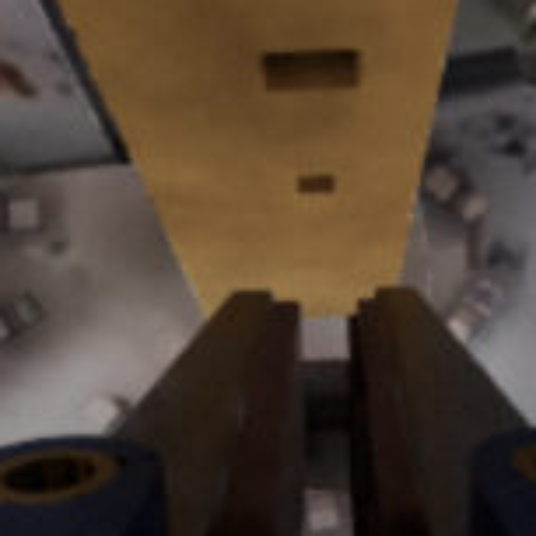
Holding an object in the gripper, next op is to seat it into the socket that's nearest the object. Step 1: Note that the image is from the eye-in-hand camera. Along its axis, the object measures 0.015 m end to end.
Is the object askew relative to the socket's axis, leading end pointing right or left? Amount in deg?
0.0°

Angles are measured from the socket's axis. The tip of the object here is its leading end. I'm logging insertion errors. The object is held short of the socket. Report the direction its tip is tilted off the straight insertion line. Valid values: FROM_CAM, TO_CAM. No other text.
TO_CAM

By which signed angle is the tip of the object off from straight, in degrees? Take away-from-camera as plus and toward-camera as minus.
-4.5°

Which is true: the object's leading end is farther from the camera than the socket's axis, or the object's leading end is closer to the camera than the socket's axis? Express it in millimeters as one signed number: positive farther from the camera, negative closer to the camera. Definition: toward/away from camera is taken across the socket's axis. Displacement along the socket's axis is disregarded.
+3

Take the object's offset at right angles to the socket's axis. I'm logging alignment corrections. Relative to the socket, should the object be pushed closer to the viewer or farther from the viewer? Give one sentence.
It should be pushed closer to the viewer.
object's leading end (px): (323, 360)
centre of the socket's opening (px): (310, 71)
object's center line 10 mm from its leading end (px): (326, 446)
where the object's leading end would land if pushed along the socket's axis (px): (311, 86)
